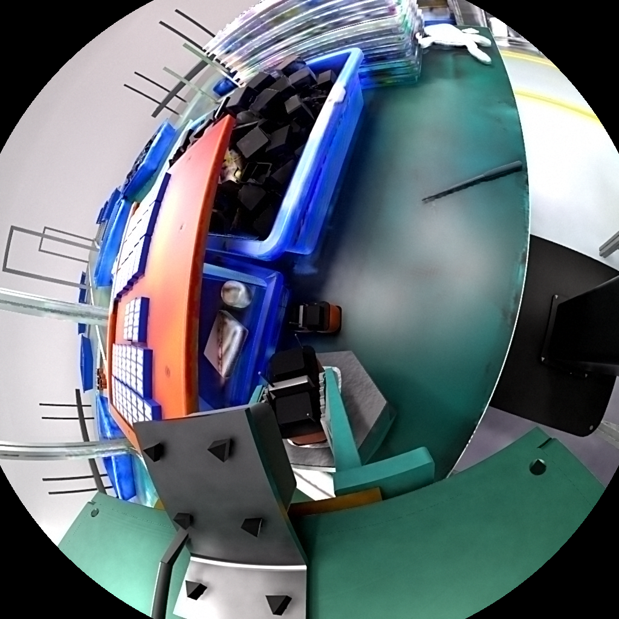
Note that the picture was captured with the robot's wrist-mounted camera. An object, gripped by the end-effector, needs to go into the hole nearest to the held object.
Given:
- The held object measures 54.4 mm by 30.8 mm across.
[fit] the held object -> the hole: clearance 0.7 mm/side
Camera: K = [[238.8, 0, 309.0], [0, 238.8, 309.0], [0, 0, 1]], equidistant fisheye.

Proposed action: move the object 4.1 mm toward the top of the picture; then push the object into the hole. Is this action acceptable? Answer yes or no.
No. Tilt the object's back end 3 degrees to the left and 3 degrees toward the top of the picture, pivoting on its leading end. Twist it 15 degrees clockwise, as seen from its back end. Then make that move, and push it straight in.
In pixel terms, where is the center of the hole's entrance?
(314, 404)
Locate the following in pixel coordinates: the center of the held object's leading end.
(309, 404)
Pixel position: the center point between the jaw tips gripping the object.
(299, 395)
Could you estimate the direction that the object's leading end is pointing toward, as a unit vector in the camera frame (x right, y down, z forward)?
[0.26, 0.63, 0.73]
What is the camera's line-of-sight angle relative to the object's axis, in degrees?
23 degrees
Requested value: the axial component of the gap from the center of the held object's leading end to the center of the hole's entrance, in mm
11.5 mm
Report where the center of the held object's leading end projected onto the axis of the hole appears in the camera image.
(309, 399)
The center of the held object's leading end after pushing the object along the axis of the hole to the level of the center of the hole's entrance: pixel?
(314, 410)
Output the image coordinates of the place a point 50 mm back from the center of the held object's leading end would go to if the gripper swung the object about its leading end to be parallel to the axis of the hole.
(277, 369)
